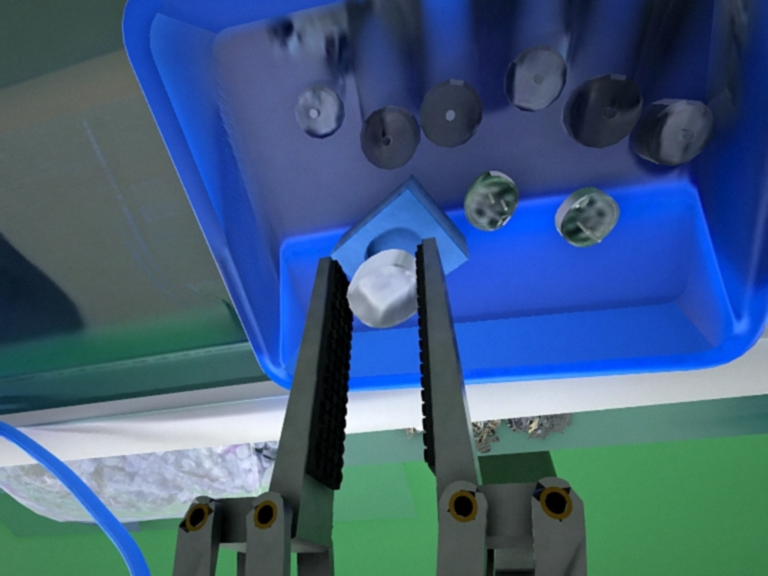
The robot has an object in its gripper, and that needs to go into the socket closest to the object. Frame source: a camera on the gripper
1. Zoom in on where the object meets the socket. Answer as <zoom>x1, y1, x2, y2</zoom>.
<zoom>280, 160, 470, 350</zoom>
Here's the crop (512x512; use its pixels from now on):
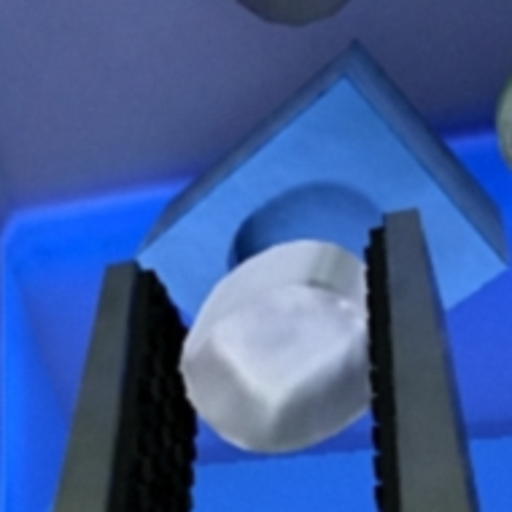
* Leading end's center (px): x=295, y=324
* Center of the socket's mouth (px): x=311, y=259
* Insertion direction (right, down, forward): [0.12, -0.43, 0.90]
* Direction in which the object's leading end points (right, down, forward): [0.13, -0.43, 0.89]
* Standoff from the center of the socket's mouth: 0.0377 m
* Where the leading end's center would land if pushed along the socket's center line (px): x=318, y=235
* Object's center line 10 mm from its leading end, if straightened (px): x=287, y=355
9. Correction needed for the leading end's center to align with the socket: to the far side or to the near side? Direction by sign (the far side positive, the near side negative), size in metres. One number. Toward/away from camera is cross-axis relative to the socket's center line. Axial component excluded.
+0.0046
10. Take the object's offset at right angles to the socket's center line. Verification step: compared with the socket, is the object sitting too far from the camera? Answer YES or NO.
NO
